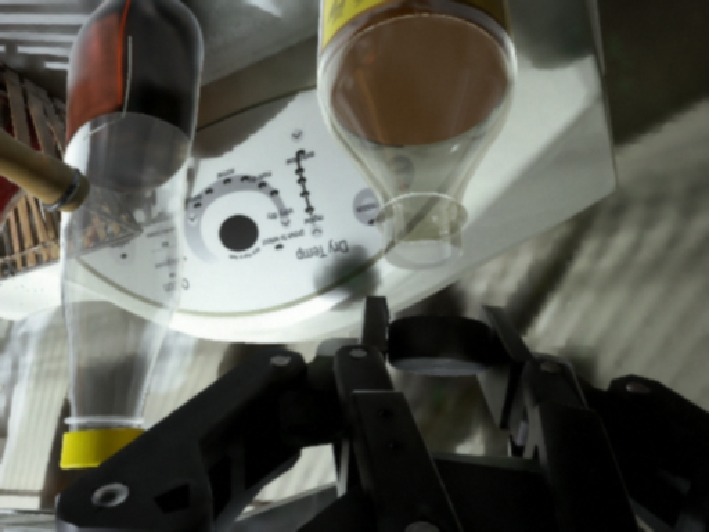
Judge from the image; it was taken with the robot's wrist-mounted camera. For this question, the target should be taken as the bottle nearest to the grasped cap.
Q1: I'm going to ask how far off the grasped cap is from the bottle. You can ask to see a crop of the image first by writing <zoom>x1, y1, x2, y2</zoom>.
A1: <zoom>350, 190, 570, 410</zoom>
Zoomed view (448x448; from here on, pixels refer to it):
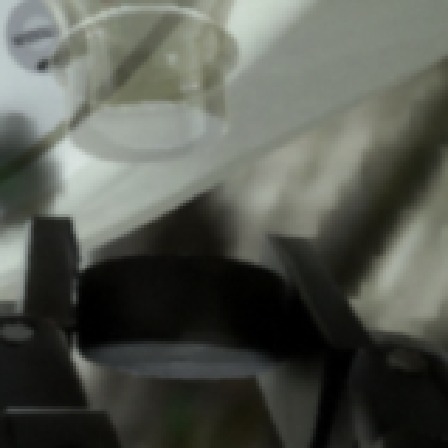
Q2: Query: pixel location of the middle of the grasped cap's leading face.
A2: (179, 281)
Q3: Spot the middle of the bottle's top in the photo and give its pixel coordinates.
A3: (147, 135)
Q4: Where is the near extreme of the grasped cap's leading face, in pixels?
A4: (179, 252)
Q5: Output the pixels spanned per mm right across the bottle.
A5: 6.7
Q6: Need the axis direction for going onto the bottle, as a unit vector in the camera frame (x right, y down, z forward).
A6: [0.01, -0.92, 0.39]
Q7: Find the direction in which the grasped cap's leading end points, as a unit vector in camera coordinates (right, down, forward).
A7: [0.08, -0.93, 0.36]
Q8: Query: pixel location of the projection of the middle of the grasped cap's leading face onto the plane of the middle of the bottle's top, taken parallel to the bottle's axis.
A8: (171, 146)
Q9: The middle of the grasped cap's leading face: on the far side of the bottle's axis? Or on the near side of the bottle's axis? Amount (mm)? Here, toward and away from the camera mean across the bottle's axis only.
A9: Far side, 4.8 mm
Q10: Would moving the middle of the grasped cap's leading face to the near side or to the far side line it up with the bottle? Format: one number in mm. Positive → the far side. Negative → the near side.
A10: -4.8
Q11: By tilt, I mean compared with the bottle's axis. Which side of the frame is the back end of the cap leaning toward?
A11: Left
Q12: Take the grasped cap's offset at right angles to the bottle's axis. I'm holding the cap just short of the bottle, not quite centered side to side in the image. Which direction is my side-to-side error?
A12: Rightward.
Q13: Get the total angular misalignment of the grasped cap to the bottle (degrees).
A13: 4°
